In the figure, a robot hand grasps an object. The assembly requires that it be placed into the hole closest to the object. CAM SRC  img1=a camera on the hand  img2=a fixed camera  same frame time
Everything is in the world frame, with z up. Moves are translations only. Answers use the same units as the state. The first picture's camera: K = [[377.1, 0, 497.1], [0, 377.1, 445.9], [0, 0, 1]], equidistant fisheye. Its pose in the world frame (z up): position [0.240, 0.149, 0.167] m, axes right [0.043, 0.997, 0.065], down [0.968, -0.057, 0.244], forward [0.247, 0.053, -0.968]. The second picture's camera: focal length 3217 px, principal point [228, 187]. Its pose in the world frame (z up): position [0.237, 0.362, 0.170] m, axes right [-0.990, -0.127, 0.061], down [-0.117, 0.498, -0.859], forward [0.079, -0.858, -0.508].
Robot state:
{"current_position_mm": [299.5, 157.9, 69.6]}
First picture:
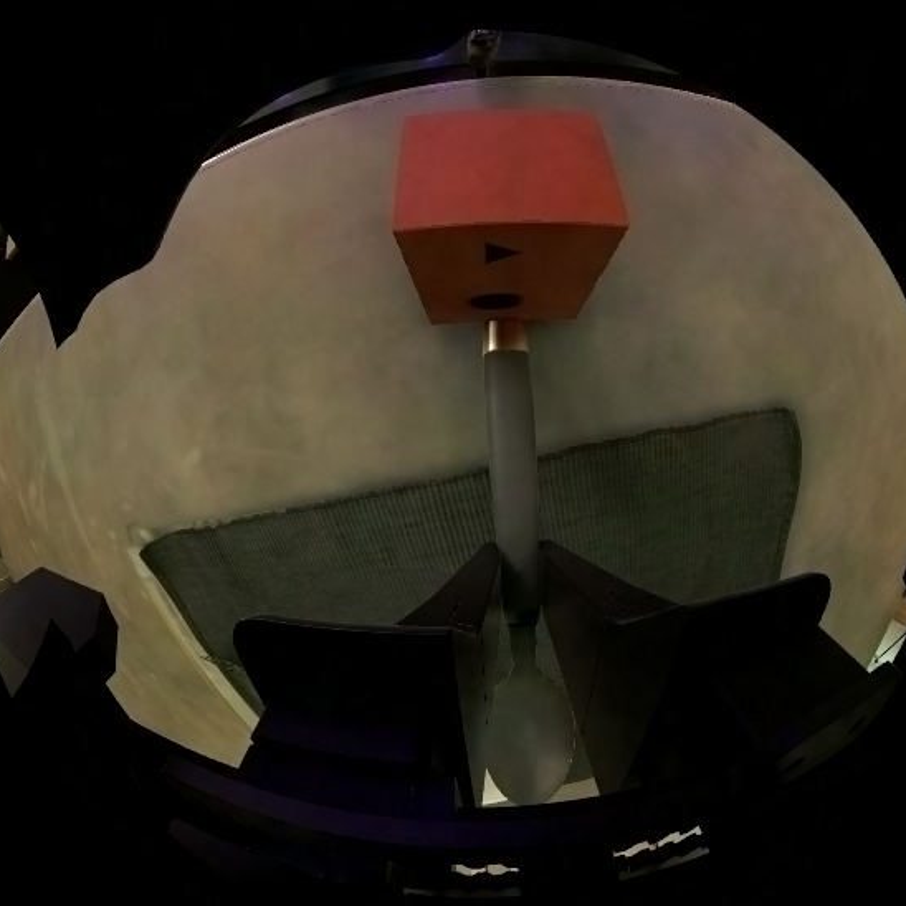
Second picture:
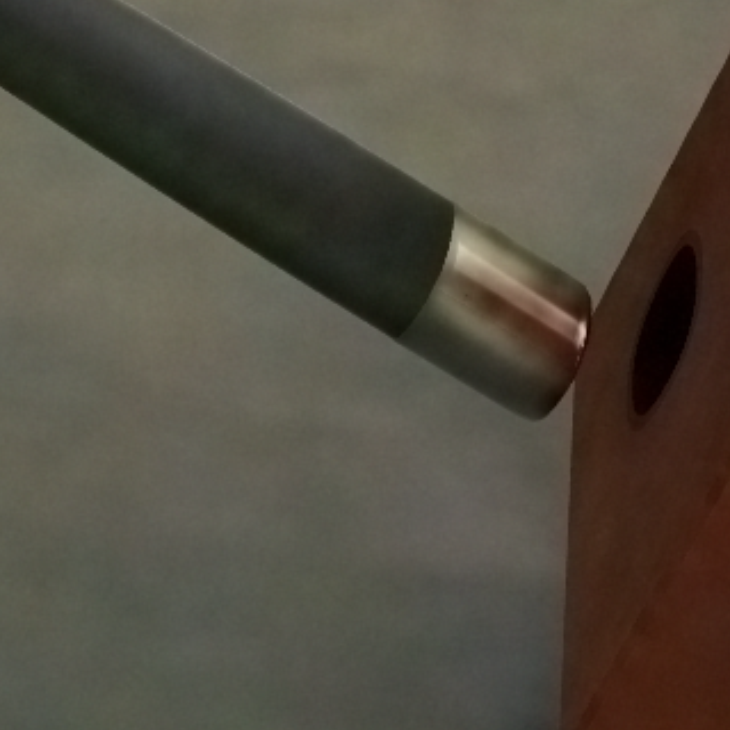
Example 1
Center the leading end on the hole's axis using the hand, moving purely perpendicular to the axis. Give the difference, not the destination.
[-1.1, -2.4, 3.7]

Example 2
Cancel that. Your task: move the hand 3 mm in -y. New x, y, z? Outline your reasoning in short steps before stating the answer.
Now at [299.5, 157.9, 69.6]
Move by [0.0, -3.0, 0.0]
x: 299.5 + 0.0 = 299.5
y: 157.9 - 3.0 = 154.9
z: 69.6 + 0.0 = 69.6
=> [299.5, 154.9, 69.6]
